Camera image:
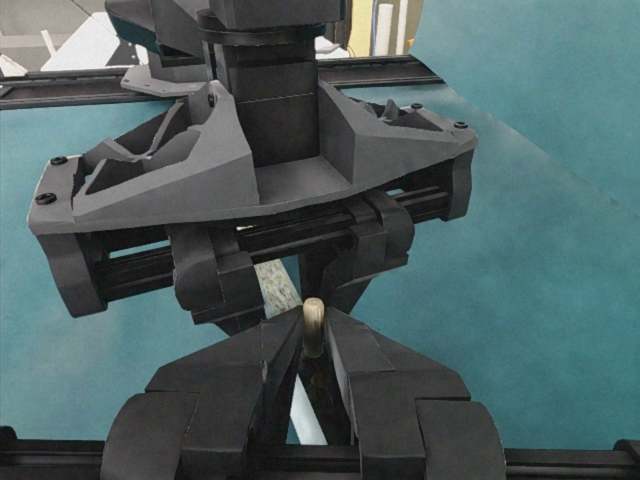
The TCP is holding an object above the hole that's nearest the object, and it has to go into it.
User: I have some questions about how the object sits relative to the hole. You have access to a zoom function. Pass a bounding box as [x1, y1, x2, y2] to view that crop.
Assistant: [250, 290, 380, 420]
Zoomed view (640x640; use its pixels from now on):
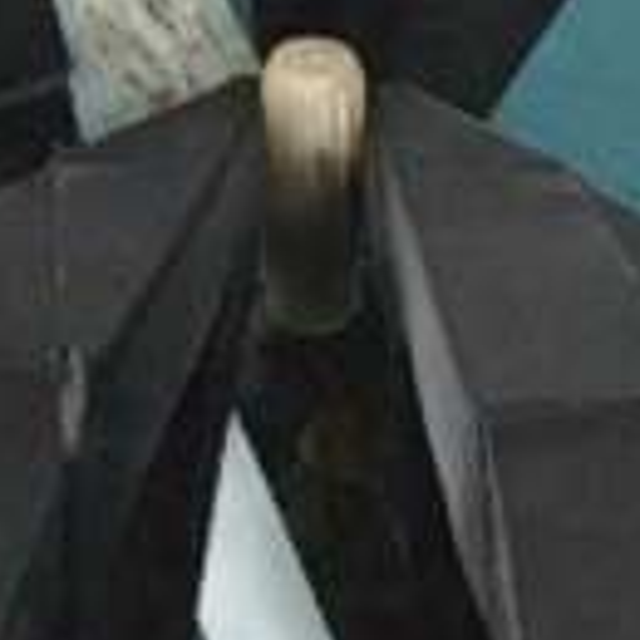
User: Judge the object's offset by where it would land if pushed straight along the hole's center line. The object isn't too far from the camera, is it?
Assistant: Yes, it is.
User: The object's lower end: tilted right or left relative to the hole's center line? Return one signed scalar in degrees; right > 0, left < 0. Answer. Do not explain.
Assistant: -1
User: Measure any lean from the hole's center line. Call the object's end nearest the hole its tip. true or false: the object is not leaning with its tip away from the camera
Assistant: true
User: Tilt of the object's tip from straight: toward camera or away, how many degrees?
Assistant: Toward, 13°
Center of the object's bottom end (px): x=312, y=313
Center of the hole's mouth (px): x=351, y=438
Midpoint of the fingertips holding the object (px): x=319, y=94
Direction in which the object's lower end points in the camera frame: [-0.01, 0.92, 0.39]
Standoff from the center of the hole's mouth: 3.2 mm
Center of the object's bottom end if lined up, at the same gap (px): x=351, y=413
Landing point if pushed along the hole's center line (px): x=312, y=338
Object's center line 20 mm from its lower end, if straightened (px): x=309, y=146
